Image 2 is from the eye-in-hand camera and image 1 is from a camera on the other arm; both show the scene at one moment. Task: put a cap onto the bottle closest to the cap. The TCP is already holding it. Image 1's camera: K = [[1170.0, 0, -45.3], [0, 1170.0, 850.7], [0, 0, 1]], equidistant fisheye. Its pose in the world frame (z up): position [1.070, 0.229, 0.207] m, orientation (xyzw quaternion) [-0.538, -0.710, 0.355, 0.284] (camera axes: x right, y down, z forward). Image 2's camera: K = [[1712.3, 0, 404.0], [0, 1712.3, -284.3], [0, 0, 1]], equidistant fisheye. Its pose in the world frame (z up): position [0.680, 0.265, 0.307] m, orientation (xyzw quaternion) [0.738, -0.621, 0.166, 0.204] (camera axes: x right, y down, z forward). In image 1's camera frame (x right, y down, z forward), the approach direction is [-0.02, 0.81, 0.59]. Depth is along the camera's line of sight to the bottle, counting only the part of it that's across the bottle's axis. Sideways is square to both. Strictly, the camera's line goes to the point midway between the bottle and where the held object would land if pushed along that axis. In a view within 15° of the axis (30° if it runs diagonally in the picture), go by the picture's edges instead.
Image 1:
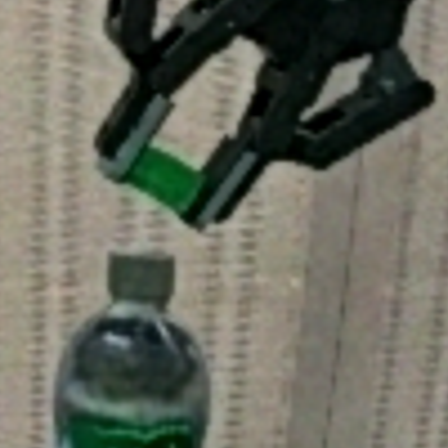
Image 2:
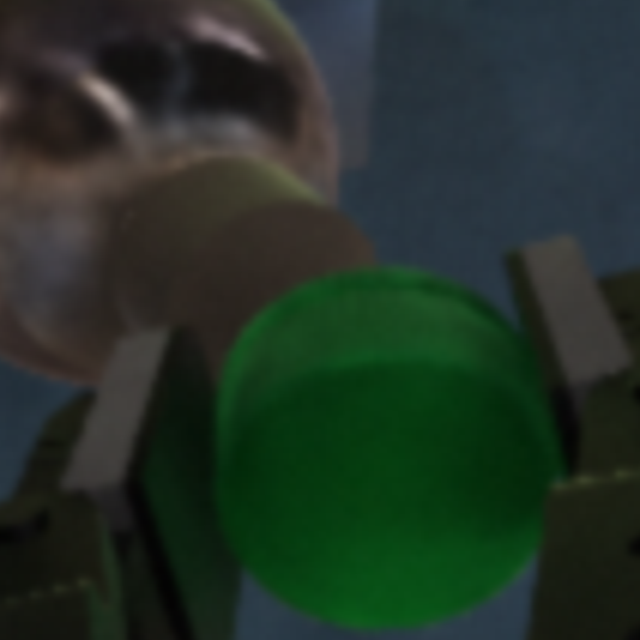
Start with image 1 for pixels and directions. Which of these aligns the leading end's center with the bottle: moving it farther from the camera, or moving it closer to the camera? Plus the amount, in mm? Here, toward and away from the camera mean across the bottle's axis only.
closer, 0.1 mm
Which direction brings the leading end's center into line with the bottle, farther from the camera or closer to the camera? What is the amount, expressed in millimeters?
closer, 0.1 mm
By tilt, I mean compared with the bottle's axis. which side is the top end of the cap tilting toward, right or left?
right
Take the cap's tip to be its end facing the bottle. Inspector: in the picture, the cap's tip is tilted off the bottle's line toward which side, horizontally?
Left
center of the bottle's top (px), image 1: (142, 253)
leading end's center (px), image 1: (147, 195)
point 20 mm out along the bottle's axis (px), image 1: (146, 202)
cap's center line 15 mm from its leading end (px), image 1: (167, 162)
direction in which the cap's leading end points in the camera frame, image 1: [-0.46, 0.71, 0.53]
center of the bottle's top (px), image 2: (276, 311)
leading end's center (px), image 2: (378, 405)
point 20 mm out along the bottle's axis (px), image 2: (367, 390)
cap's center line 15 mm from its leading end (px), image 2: (387, 489)
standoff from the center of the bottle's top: 23.0 mm
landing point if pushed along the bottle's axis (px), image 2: (272, 313)
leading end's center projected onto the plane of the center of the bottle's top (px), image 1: (143, 253)
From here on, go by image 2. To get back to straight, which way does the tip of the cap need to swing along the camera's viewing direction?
Toward the camera
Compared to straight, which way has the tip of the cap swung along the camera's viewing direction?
Away from the camera
